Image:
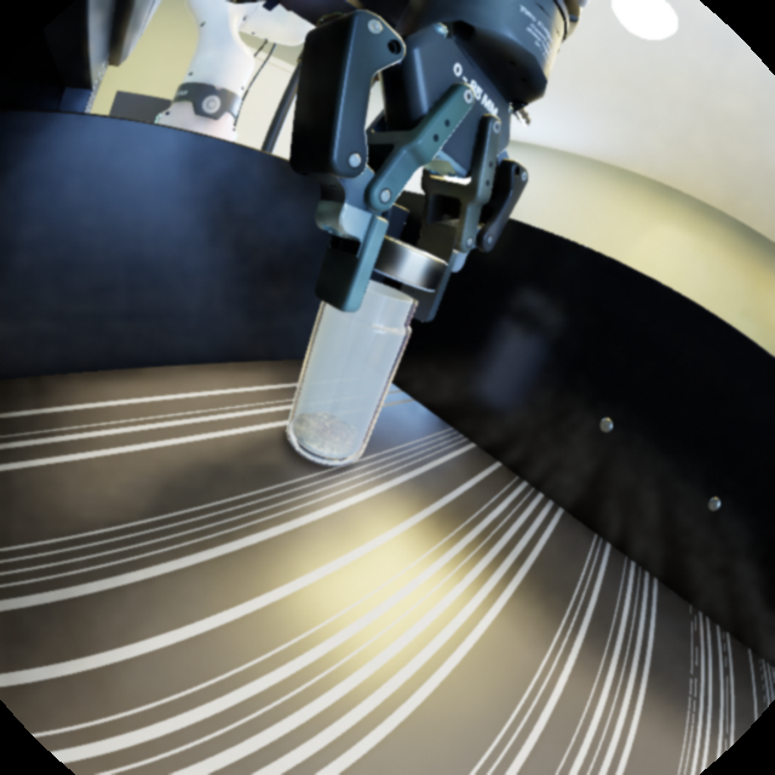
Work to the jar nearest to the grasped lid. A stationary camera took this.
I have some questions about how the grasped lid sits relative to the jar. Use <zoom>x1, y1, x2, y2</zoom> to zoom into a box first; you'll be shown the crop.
<zoom>300, 220, 470, 390</zoom>
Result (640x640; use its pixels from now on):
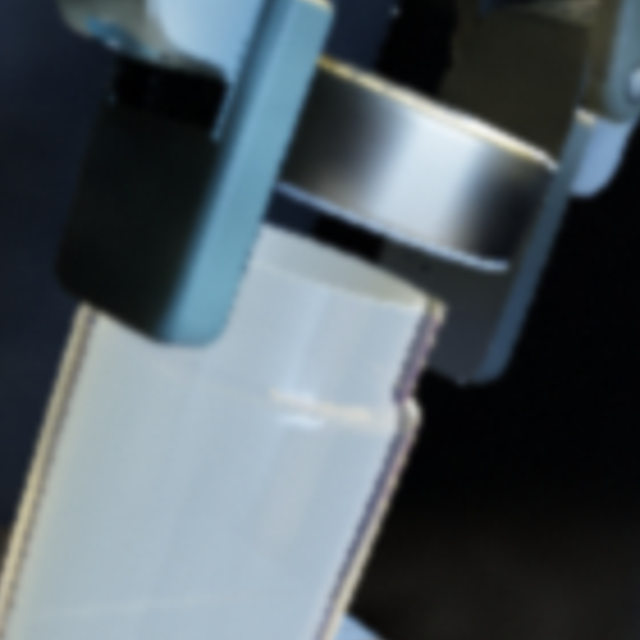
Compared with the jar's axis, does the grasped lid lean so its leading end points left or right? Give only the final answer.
Left
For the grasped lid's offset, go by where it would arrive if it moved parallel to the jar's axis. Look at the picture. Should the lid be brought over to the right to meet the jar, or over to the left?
left
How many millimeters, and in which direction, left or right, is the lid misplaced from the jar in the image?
2.2 mm, right
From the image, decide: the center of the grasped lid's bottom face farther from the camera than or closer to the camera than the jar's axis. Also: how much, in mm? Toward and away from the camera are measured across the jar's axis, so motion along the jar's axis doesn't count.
Can't tell exactly from this view: somewhere between 5.0 mm closer and 7.0 mm farther. A closer look or another angle would help.
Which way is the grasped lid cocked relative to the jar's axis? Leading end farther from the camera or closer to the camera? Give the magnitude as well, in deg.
Farther, 2°
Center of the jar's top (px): (257, 343)
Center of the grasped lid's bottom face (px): (333, 188)
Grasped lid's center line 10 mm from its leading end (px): (367, 111)
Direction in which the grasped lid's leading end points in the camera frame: [-0.39, 0.82, 0.41]
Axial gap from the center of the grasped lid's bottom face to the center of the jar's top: 21.3 mm
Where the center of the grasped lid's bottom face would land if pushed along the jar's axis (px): (273, 353)
